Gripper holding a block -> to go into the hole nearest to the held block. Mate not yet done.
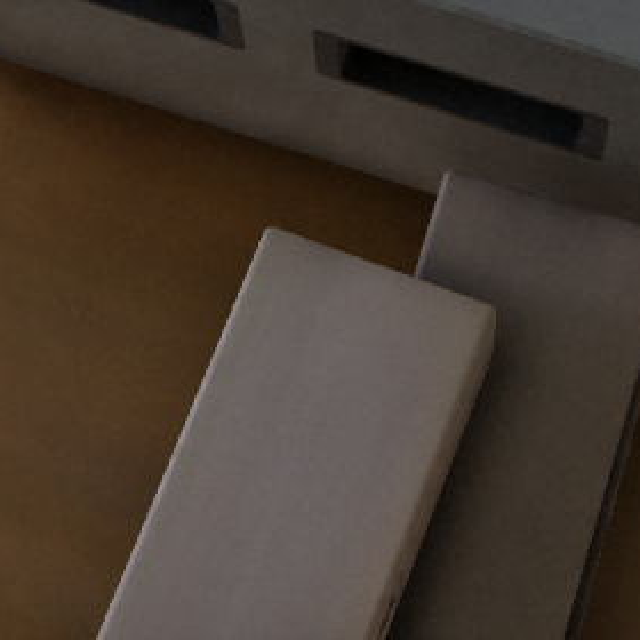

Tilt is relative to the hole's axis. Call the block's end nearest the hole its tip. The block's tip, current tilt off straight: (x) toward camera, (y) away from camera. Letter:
y

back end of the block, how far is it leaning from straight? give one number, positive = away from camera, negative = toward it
-8°

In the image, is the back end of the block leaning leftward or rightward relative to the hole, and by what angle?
Leftward, 3°

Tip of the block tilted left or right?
Right

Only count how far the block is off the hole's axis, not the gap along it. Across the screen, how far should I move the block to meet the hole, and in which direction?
1 mm to the right

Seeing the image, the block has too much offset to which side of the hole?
The left

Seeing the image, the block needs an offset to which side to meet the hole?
The right
